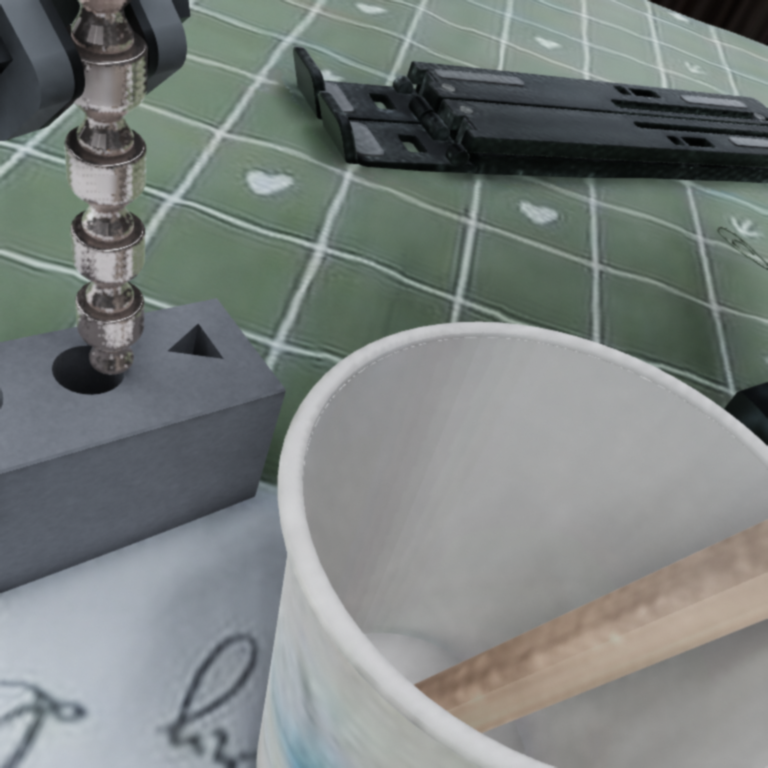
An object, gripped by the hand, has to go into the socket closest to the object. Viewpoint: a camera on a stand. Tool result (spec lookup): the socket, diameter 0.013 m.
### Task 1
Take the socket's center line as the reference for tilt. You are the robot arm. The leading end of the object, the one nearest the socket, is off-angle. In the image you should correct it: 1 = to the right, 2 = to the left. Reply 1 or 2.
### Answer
2
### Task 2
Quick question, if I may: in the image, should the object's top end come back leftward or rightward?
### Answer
It should come back 5° rightward.
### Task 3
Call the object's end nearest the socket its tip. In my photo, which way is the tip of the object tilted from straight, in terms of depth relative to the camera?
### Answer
Away from the camera
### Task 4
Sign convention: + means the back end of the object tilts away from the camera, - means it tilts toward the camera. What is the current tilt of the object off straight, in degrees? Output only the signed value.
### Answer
-3
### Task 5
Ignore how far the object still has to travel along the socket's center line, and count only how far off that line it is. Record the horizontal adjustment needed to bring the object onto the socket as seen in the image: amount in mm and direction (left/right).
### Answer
3.9 mm left
